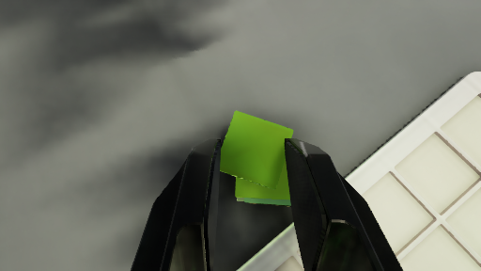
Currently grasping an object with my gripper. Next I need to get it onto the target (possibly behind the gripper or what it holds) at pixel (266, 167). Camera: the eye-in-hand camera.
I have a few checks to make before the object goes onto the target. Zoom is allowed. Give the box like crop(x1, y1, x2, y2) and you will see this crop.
crop(140, 70, 320, 250)
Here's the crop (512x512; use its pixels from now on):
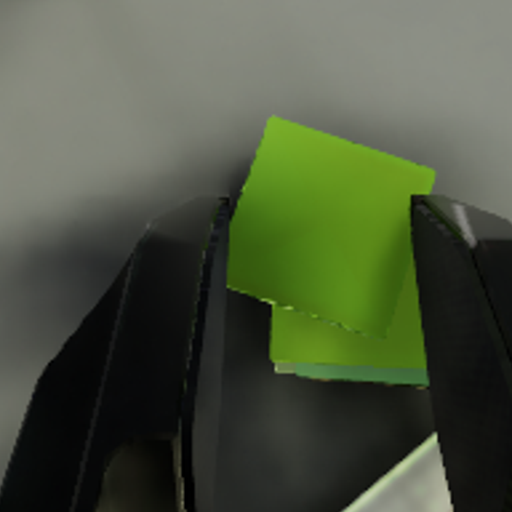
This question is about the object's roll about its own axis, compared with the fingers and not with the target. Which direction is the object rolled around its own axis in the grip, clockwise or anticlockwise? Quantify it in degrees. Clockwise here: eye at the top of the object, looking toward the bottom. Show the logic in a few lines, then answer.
Across its bottom, its midline runs from x=241, y=199 to x=408, y=256
Square in the fingers, that would run from x=236, y=224 to x=411, y=230
So it's rolled about 17° clockwise
Answer: Clockwise, 17 deg
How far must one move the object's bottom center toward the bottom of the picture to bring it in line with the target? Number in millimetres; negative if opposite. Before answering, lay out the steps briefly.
Bottom at x=324, y=227, target at x=358, y=278
Gap along the axis ≈ 6.3 mm
Pushed straight on, it lands at x=325, y=235
Its miss has a component of 43.9 px toward the top of the picture
Scale that way ≈ 6.28 px/mm
Offset = 43.9 / 6.28 = 7.0 mm
Answer: 7.0
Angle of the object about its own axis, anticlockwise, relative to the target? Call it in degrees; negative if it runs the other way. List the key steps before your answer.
Across its bottom, its midline runs from x=241, y=199 to x=408, y=256
Matched to the target, that would run from x=236, y=223 to x=411, y=232
So it's rolled about 16° clockwise
Answer: -16
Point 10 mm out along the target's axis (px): x=358, y=270
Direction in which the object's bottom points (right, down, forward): [-0.03, 0.23, 0.97]
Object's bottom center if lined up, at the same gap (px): x=358, y=273
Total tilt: 7 deg
